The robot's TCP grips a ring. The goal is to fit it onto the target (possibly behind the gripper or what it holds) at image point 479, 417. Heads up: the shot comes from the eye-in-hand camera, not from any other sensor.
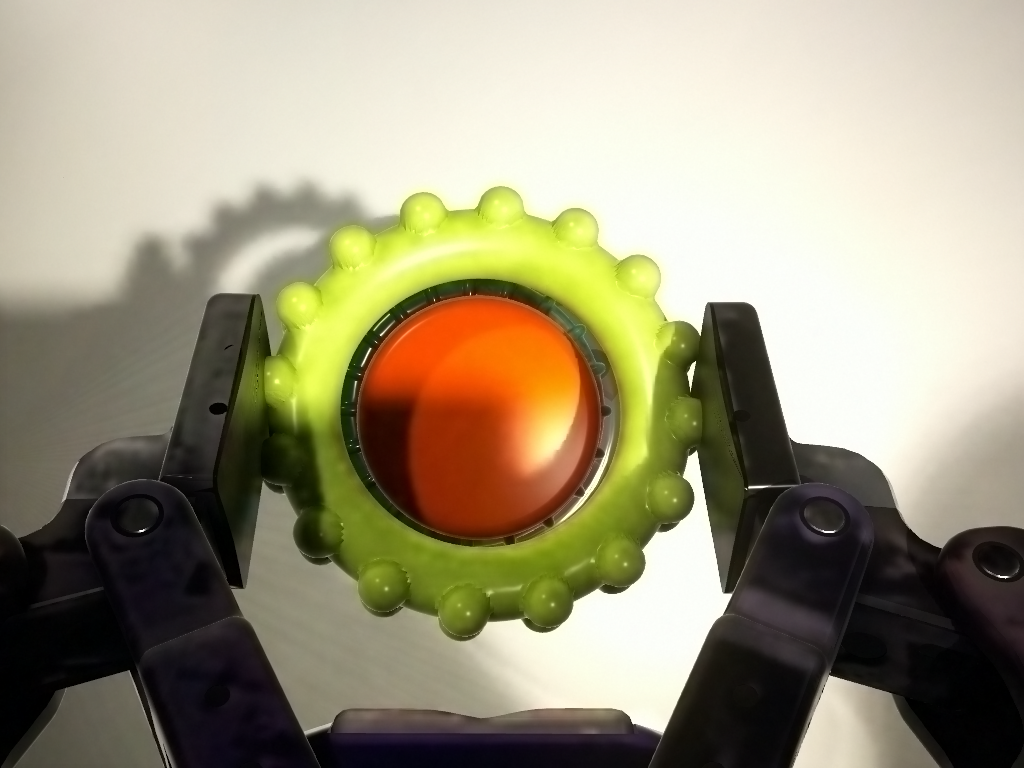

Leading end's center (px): (480, 420)
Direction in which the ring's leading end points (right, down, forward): [-0.05, 0.26, 0.97]

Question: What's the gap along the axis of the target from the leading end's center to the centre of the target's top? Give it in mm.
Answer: Hard to tell when looking along the axis: probably 0 to 17 mm. A side view would settle it.
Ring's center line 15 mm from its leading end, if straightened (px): (481, 422)
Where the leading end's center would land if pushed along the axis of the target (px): (479, 418)

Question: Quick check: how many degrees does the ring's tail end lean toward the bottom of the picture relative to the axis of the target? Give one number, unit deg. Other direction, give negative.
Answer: -15

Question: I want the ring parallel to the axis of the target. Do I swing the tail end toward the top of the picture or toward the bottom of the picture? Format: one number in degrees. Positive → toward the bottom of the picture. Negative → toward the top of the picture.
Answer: 15
